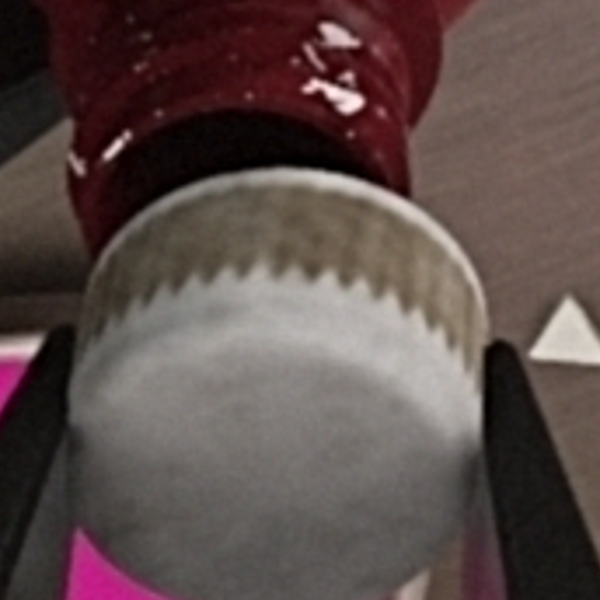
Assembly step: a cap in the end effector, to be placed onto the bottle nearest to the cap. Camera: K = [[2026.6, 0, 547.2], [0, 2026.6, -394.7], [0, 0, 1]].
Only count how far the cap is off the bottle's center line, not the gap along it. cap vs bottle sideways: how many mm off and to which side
4 mm, right
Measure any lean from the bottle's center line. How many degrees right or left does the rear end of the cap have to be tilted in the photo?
3° right.
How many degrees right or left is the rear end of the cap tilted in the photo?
3° left.
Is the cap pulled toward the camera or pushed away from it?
pushed
